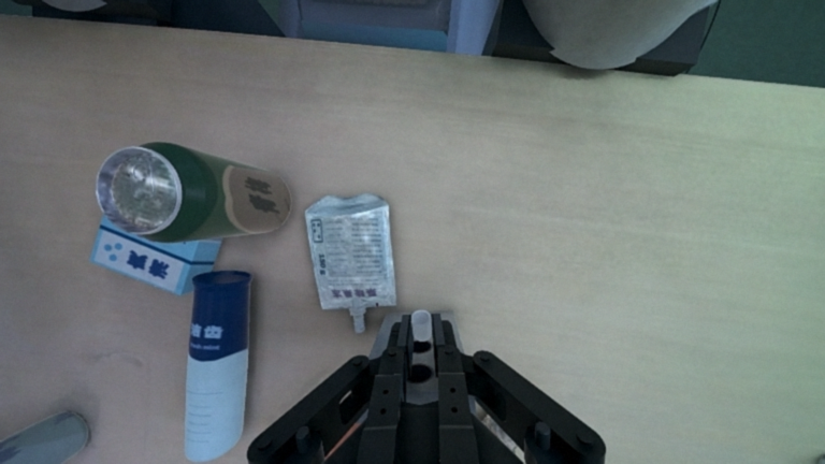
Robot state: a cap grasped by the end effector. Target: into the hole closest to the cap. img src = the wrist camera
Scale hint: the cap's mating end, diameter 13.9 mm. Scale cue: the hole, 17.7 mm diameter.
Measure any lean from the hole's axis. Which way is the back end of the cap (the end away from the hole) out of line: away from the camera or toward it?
Toward it

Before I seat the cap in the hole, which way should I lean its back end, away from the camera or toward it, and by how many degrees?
Away from the camera, by 24 degrees.

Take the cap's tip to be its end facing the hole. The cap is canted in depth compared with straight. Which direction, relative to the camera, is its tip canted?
Away from the camera

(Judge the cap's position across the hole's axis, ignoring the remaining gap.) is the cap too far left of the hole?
no

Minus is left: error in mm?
2.8 mm

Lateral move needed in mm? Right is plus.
-2.8 mm

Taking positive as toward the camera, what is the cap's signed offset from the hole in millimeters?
+8.7 mm

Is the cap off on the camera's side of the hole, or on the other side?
the camera's side

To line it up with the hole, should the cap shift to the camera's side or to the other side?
the other side
